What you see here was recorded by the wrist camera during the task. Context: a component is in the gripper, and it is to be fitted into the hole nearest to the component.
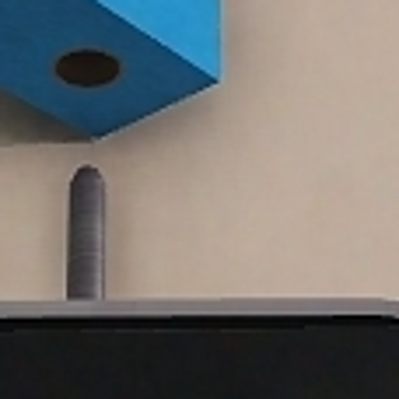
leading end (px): [88, 171]
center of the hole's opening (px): [87, 69]
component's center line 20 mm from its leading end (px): [87, 255]
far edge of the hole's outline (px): [87, 86]
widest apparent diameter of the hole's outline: 63 px
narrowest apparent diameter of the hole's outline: 35 px
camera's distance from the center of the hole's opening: 23.6 cm
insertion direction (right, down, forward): [0.00, -0.94, 0.33]
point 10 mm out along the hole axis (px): [87, 110]
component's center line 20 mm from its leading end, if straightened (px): [87, 260]
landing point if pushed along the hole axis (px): [88, 76]

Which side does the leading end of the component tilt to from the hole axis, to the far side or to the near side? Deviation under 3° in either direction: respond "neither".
far side

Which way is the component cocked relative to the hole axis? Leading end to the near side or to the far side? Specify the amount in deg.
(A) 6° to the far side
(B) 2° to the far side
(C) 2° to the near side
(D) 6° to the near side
A

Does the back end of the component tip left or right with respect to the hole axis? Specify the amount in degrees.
0°

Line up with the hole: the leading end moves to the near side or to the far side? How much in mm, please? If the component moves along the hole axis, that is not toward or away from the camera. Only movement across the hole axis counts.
near side, 2.8 mm

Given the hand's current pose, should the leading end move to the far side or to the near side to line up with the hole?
near side
